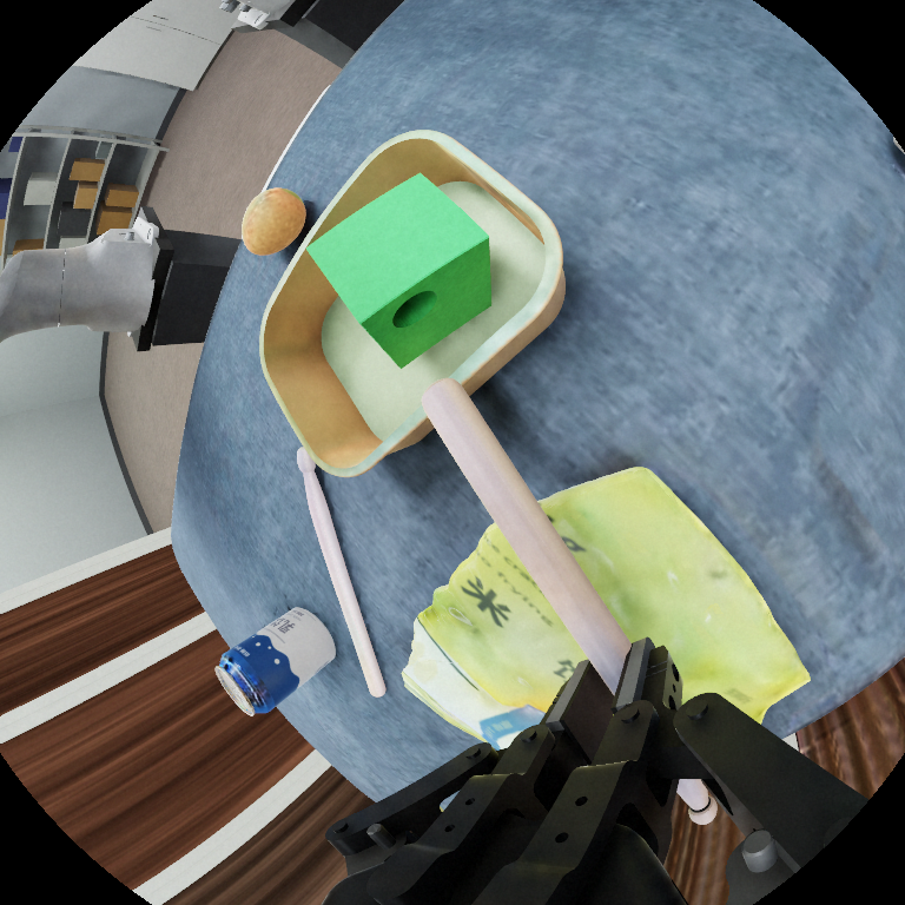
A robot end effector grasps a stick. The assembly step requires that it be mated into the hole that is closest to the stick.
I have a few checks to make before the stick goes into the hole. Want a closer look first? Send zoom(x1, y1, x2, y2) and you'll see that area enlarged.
zoom(280, 250, 620, 590)
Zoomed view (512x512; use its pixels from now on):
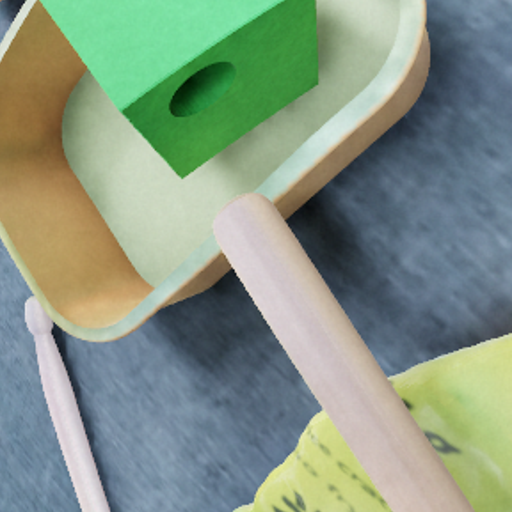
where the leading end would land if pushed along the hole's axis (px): (154, 99)
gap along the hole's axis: 34.4 mm

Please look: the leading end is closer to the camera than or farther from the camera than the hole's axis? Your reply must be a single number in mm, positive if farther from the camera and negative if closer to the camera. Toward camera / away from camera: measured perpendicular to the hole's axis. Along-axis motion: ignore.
-11.9

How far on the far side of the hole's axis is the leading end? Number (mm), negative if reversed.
-11.9
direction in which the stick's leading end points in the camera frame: [-0.54, -0.82, 0.17]
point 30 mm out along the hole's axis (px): (270, 174)
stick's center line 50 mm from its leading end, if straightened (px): (366, 388)

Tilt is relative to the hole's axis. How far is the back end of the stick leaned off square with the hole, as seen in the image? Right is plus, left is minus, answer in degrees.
-1.7°

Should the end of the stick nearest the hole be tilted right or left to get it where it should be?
left

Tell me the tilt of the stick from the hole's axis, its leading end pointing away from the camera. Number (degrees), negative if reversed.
3.5

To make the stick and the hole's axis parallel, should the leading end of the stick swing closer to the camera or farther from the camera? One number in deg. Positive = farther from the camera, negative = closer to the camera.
-3.5
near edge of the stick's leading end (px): (226, 198)
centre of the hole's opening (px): (203, 89)
